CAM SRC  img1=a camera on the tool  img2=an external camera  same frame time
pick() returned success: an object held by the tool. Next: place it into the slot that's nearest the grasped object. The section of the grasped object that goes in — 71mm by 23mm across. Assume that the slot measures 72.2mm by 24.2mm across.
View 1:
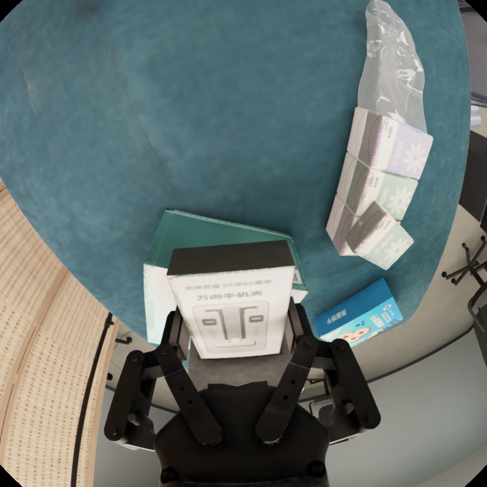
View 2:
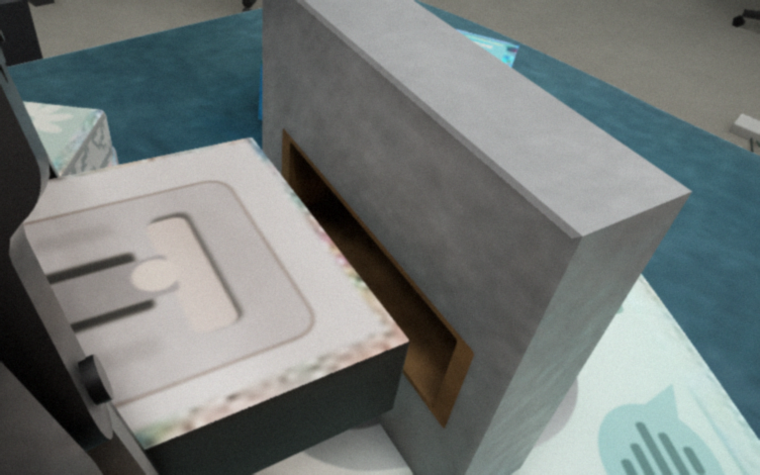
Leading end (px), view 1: (239,346)
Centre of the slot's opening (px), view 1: (239,346)
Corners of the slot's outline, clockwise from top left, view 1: (203,337), (275,331), (278,353), (202,358)
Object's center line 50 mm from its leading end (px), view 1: (234,317)
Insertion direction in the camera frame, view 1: [0.07, 0.77, 0.63]
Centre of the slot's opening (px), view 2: (355,262)
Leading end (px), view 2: (316,259)
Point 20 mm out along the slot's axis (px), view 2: (278,289)
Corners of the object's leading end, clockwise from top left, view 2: (252,135), (411,340), (394,409), (254,206)
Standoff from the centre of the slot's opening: 10.5 mm
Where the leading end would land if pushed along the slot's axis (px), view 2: (356,246)
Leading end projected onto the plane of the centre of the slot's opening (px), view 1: (240,350)

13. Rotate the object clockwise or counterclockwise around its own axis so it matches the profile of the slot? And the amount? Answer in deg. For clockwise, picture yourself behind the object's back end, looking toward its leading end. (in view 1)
0°

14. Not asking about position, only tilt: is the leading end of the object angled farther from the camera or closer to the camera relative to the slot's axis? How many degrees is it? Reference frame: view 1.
Closer, 1°

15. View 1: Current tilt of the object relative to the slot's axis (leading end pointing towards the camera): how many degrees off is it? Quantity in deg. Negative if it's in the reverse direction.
1

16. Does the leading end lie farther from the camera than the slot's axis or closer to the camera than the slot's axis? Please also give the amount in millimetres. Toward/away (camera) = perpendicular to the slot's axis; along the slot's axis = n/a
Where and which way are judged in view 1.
Closer, 5.0 mm

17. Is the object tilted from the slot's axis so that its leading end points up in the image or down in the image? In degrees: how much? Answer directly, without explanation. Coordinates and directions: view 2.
Up, 1°
